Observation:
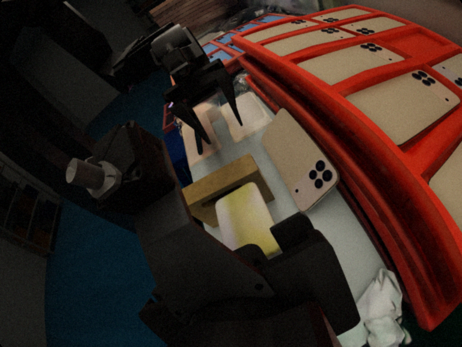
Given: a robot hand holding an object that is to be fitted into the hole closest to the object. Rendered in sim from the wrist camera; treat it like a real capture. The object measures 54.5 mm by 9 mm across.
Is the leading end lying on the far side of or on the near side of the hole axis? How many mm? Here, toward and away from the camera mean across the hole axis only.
Can't tell exactly from this view: somewhere between 26 mm to the near side and 15 mm to the near side. A closer look or another angle would help.
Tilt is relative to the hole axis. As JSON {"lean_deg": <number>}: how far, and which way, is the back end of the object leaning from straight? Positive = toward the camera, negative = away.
{"lean_deg": 12}
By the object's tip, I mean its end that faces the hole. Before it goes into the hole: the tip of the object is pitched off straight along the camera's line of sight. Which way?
Away from the lens
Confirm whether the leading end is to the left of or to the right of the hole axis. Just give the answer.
Right
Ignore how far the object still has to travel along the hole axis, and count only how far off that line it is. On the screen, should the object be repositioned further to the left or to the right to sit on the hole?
It should be repositioned further to the left.
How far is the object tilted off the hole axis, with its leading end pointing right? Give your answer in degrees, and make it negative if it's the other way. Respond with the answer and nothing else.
1
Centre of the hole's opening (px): (222, 197)
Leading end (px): (234, 192)
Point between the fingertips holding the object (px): (251, 243)
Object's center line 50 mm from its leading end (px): (245, 225)
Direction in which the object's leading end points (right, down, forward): [-0.21, -0.58, 0.79]
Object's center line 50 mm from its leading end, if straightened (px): (247, 230)
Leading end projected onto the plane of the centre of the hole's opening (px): (231, 184)
